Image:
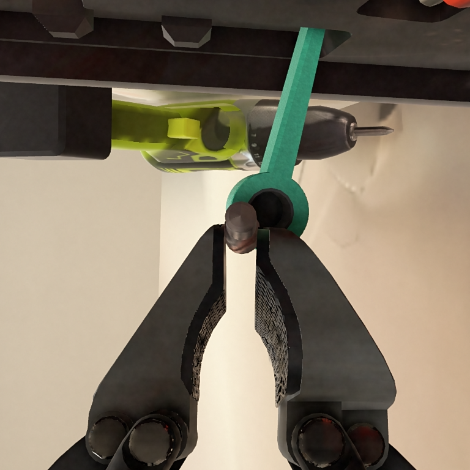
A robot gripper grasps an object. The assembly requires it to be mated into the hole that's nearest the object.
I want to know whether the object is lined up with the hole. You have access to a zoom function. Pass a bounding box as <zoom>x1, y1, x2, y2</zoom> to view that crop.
<zoom>180, 150, 340, 310</zoom>
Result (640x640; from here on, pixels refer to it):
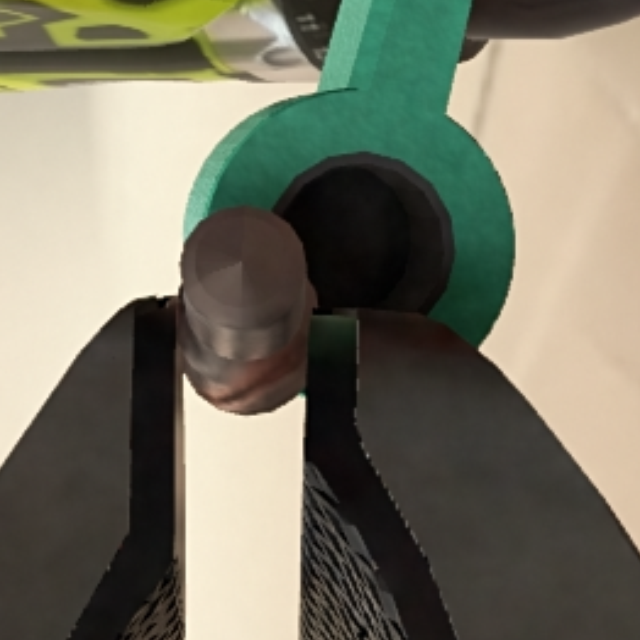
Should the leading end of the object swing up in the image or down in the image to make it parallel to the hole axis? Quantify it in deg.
20 degrees up
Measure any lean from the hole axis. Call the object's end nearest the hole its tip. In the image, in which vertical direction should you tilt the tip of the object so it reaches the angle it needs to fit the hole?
Up
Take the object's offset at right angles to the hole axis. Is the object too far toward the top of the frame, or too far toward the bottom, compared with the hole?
Too far toward the bottom
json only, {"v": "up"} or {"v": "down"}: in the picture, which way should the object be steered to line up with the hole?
{"v": "up"}
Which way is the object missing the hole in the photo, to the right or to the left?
It's missing it to the left.
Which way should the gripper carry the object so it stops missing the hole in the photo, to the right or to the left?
It should carry it to the right.
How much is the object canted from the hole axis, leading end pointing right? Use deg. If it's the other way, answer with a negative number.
+7
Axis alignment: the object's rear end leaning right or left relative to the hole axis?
Left
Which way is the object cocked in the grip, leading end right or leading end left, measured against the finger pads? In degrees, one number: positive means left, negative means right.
0
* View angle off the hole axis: 9 degrees
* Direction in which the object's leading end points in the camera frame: [0.03, 0.25, 0.97]
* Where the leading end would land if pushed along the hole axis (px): (246, 349)
